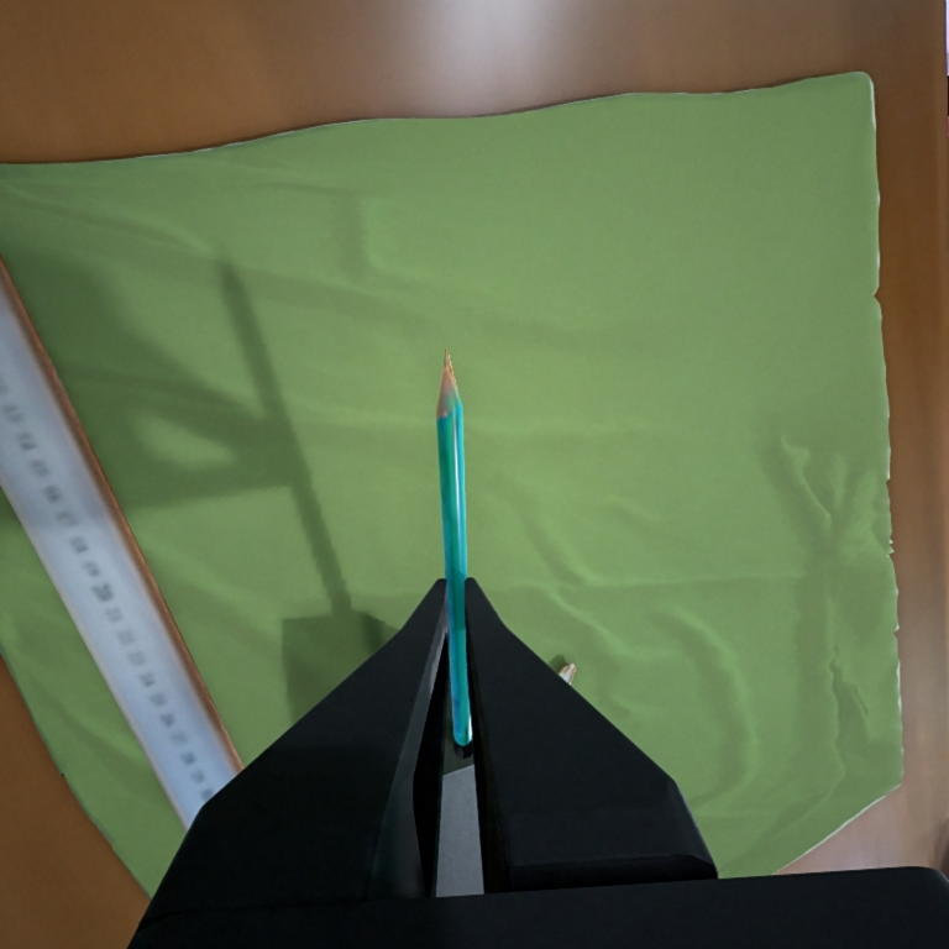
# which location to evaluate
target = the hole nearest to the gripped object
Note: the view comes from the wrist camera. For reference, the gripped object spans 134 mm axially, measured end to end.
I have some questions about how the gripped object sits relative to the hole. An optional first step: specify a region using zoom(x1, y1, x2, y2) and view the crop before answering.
zoom(410, 650, 550, 790)
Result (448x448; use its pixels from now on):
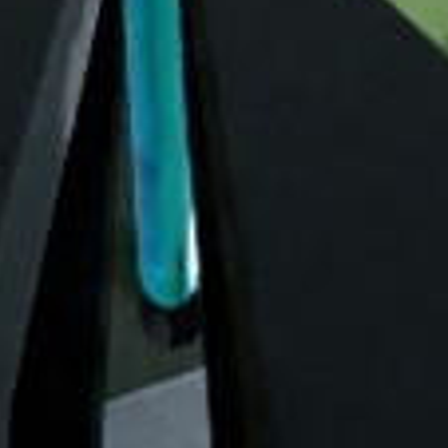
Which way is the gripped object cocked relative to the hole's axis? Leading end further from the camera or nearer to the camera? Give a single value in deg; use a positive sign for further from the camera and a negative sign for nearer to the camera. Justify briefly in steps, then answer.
Leading end at (168, 277)
30 mm back along its center line: (160, 83)
If it were straight, that would be at (161, 34)
The difference has a component of 42.2 px nearer to the camera
At about 6.15 px/mm, that's 42.2 / 6.15 = 6.9 mm
Its back end leans asin(6.9 / 30) = 13° that way, so its leading end points further from the camera
So: +13
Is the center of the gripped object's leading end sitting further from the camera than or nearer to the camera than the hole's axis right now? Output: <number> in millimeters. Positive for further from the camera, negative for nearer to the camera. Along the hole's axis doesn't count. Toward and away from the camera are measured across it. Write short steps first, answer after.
Leading end at (168, 277), hole at (171, 313)
Gap along the axis ≈ 2.9 mm
Pushed straight in, it lands at (169, 299)
Its miss has a component of 13.8 px further from the camera
Scale that way ≈ 7.69 px/mm
Offset = 13.8 / 7.69 = 1.8 mm
So: +1.8
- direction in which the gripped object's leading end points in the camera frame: [0.02, 0.93, 0.36]
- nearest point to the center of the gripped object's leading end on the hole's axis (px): (170, 290)
